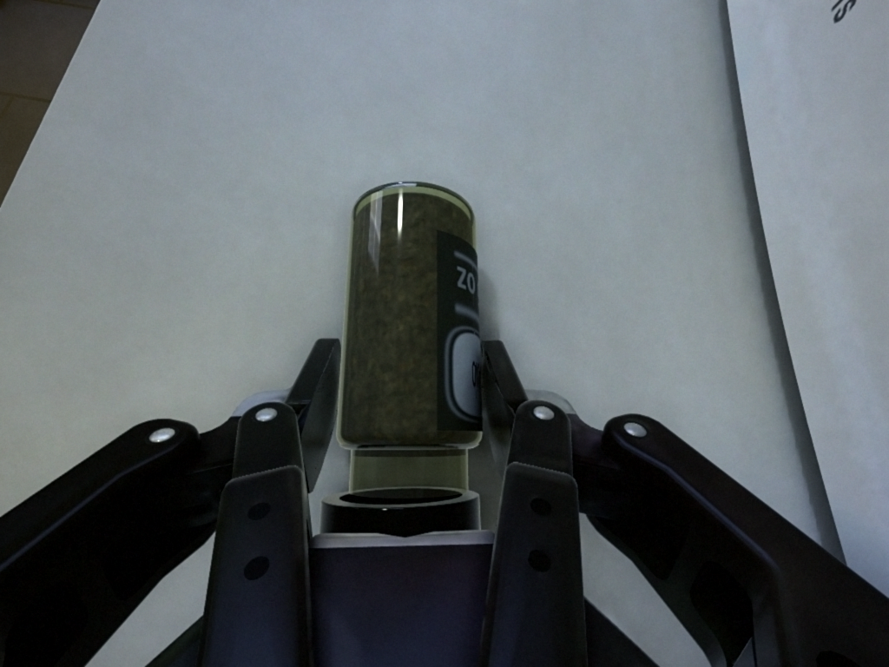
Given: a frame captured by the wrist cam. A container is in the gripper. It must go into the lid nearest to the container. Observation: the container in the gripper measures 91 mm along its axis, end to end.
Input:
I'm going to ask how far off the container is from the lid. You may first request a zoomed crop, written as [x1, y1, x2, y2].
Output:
[170, 120, 580, 530]
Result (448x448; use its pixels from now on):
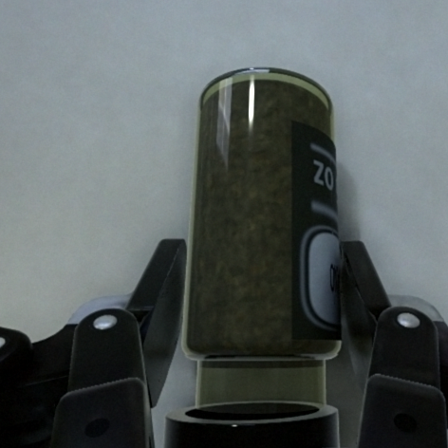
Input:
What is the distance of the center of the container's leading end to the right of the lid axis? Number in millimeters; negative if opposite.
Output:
+2.2
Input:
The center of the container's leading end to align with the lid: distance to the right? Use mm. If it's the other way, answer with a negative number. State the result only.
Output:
-2.2
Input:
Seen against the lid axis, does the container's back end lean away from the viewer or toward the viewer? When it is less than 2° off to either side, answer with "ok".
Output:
ok
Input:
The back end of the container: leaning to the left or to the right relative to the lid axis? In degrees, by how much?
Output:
right, 1°
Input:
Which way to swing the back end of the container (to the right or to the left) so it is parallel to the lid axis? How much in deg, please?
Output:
left, 1°
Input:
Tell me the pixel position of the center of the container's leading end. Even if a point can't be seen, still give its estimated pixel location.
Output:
(261, 404)
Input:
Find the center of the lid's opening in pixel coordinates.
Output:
(253, 410)
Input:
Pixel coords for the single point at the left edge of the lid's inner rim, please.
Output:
(184, 412)
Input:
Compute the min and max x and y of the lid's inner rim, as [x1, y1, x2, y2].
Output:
[184, 402, 319, 420]
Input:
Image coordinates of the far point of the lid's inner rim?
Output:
(253, 402)
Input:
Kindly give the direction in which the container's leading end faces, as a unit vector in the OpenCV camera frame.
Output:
[0.01, 0.96, -0.26]
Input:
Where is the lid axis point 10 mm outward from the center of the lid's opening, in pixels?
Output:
(253, 370)
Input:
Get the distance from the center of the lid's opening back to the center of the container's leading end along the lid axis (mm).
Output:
1.1 mm
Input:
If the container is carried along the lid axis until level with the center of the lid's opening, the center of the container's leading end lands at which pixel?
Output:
(261, 409)
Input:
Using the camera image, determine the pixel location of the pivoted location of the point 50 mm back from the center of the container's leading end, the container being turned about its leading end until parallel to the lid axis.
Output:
(262, 225)
